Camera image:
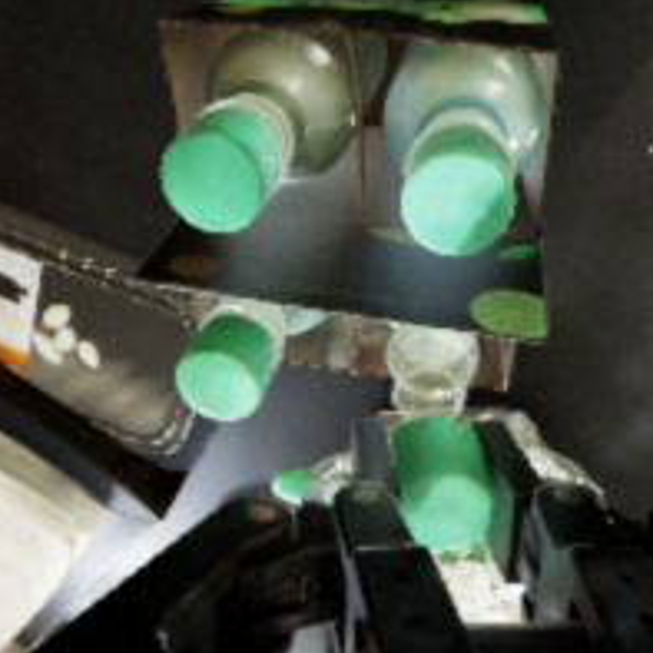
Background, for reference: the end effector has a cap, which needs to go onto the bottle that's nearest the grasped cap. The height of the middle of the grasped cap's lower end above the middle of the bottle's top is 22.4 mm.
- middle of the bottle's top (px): (428, 397)
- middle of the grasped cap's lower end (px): (430, 456)
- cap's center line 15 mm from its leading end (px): (438, 498)
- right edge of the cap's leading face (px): (481, 456)
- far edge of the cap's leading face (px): (427, 494)
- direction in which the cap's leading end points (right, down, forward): [0.00, -0.52, 0.85]
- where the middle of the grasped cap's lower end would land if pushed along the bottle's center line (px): (435, 401)
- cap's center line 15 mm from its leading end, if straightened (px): (427, 500)
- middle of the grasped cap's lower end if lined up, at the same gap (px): (423, 451)

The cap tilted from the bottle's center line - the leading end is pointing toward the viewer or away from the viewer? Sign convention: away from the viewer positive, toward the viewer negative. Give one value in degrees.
3

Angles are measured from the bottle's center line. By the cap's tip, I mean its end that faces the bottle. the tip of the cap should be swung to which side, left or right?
right
